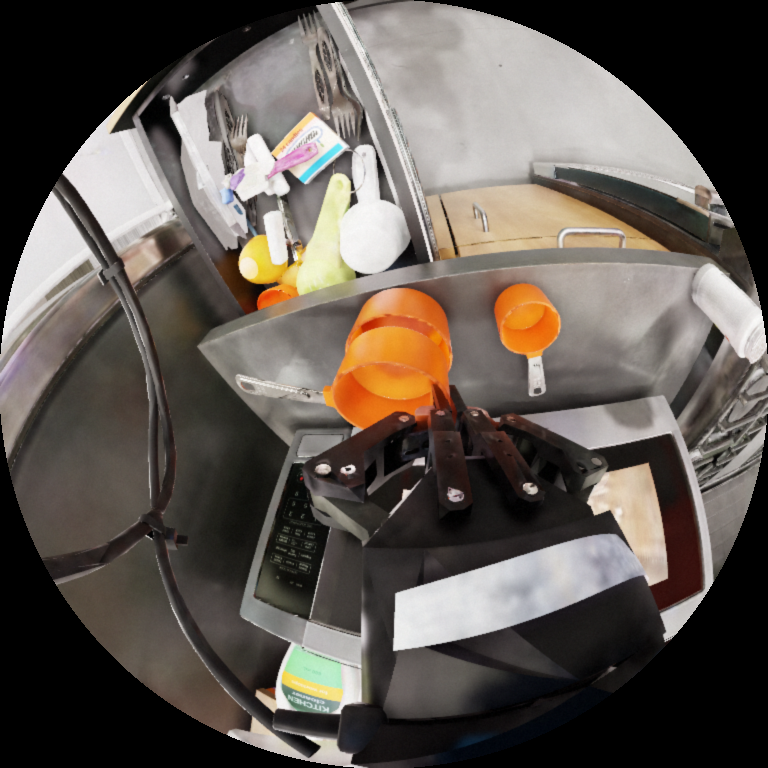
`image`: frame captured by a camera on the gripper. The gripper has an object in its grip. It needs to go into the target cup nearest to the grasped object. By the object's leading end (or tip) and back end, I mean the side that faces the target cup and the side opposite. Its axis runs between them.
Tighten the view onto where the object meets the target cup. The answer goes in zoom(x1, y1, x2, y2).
zoom(290, 220, 510, 440)
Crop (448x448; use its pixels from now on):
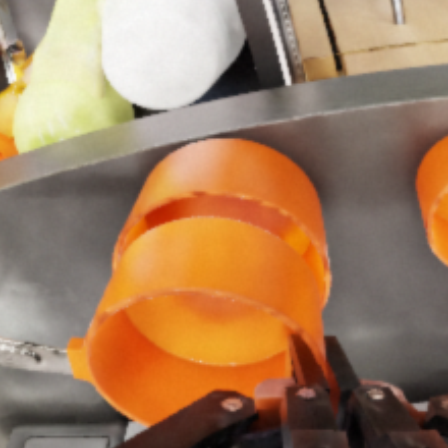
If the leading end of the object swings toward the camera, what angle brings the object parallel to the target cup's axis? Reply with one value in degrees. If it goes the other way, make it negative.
0
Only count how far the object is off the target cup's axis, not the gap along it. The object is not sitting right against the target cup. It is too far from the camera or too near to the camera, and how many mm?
Too near to the camera, by 19.2 mm.
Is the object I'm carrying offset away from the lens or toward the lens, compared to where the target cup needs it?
It's offset toward the lens.
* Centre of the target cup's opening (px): (219, 283)
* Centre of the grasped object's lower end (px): (215, 299)
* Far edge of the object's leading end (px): (205, 362)
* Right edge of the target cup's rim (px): (322, 300)
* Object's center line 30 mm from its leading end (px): (204, 368)
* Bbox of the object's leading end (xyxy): [115, 214, 318, 364]
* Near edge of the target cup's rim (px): (233, 197)
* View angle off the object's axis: 45°
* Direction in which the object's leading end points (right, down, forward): [0.14, -0.74, 0.66]
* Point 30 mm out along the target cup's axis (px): (211, 339)
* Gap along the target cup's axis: 2.82 cm
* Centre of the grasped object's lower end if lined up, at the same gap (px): (211, 336)
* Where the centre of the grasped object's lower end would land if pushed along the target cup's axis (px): (223, 246)
